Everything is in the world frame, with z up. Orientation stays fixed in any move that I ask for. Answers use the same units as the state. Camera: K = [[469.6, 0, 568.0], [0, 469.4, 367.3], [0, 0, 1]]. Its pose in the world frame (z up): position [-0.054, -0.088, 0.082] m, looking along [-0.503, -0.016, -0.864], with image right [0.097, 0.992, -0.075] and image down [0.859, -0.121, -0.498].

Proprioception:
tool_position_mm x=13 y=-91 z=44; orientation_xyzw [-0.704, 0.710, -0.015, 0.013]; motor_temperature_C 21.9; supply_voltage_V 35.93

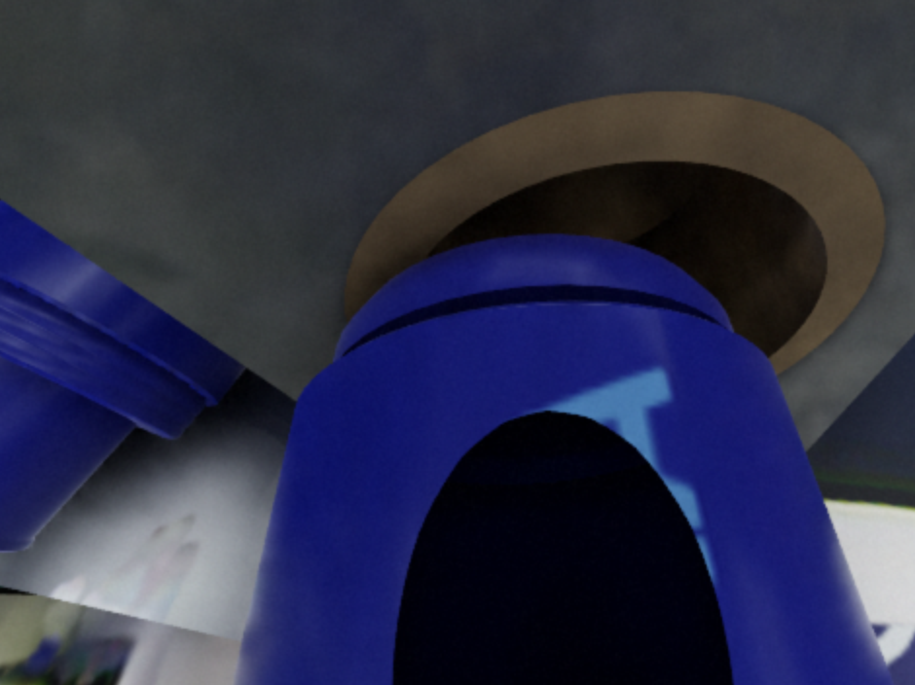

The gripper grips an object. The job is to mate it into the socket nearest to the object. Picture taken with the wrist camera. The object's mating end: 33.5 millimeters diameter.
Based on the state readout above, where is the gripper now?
x=13 y=-91 z=44
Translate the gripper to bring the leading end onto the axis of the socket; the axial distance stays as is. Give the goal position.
x=13 y=-85 z=42
